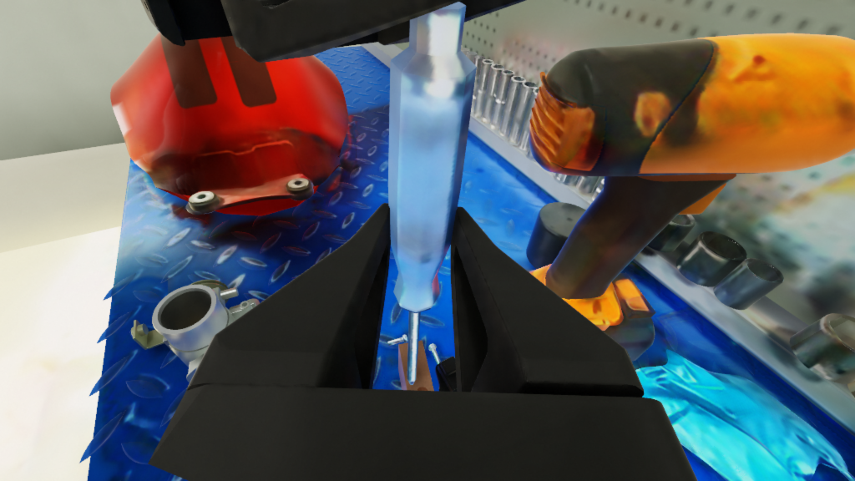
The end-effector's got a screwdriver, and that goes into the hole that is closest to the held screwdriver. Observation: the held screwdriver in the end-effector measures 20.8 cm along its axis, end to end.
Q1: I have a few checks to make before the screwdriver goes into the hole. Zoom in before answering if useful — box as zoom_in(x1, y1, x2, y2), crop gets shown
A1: zoom_in(340, 340, 440, 440)
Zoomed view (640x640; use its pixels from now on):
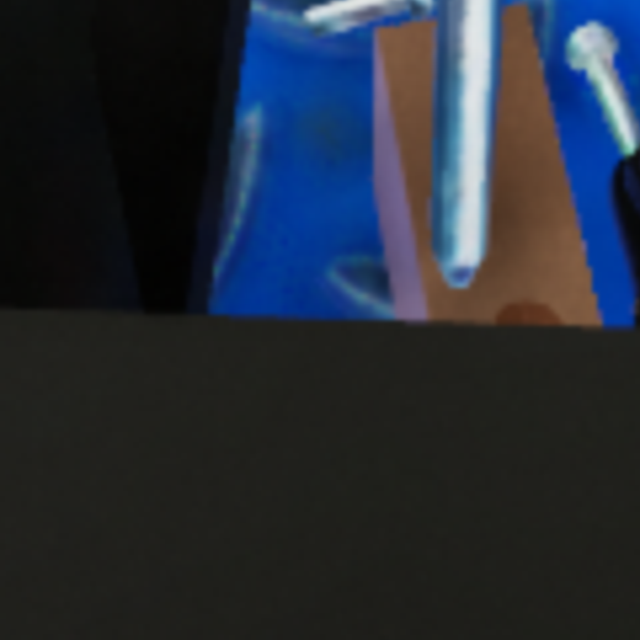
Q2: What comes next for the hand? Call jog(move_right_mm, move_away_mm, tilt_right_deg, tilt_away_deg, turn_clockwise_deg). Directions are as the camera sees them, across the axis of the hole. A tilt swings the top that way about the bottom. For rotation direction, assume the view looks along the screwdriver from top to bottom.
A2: jog(8.0, -4.0, 0, 0, 0)
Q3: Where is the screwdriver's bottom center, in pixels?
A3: [457, 279]
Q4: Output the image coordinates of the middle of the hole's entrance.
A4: [529, 329]
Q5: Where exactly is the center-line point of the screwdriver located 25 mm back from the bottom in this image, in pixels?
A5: [465, 172]
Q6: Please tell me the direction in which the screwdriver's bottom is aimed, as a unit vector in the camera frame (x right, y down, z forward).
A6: [-0.06, 0.71, 0.70]
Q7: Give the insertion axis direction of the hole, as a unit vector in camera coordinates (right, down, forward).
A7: [-0.07, 0.71, 0.70]
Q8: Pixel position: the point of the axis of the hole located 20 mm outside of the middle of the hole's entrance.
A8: [542, 247]
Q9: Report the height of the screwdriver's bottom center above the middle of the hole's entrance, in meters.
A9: 0.0001
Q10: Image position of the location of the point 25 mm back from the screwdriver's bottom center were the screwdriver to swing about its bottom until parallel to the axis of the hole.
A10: [467, 172]
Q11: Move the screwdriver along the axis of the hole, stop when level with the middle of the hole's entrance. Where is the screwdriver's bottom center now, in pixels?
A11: [457, 279]
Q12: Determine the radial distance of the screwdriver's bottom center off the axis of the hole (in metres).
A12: 0.0089
